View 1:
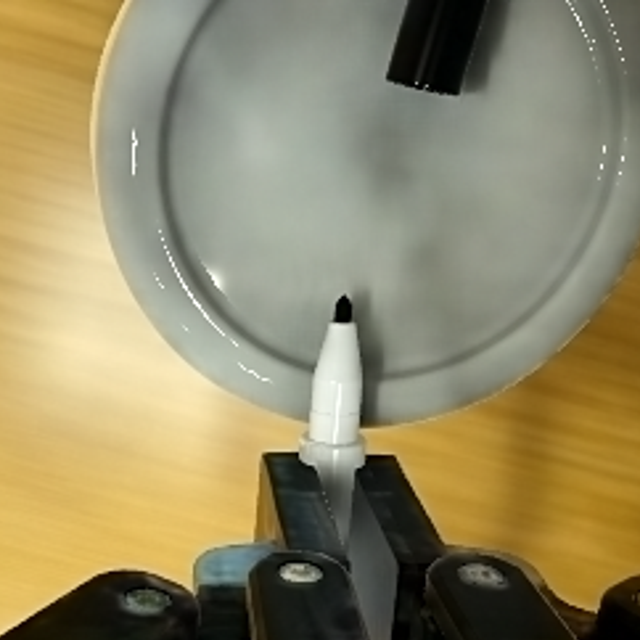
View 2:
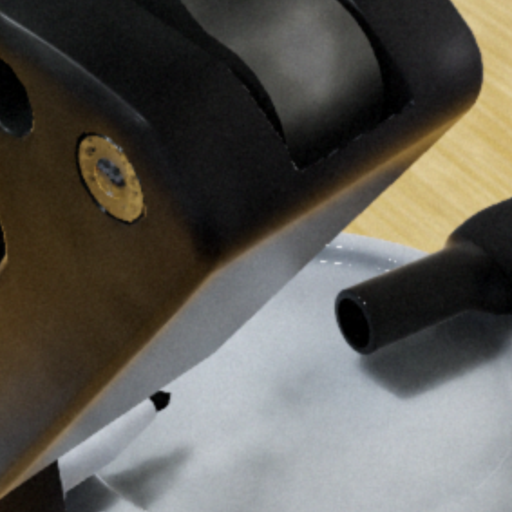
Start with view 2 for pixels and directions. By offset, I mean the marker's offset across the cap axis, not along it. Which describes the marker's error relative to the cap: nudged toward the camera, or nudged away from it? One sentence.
It's nudged away from the camera.

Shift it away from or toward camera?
Toward

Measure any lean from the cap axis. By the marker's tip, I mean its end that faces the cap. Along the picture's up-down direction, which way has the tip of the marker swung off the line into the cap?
Upward

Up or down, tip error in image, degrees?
Up 7°

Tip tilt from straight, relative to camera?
9° away from the camera.

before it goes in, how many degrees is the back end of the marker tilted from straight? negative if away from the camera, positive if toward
+9°

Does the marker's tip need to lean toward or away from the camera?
It needs to lean toward the camera.

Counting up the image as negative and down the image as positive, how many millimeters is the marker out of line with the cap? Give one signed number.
-0.9 mm

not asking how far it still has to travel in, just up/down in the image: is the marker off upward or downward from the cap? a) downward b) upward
b

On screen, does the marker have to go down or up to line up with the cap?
Down
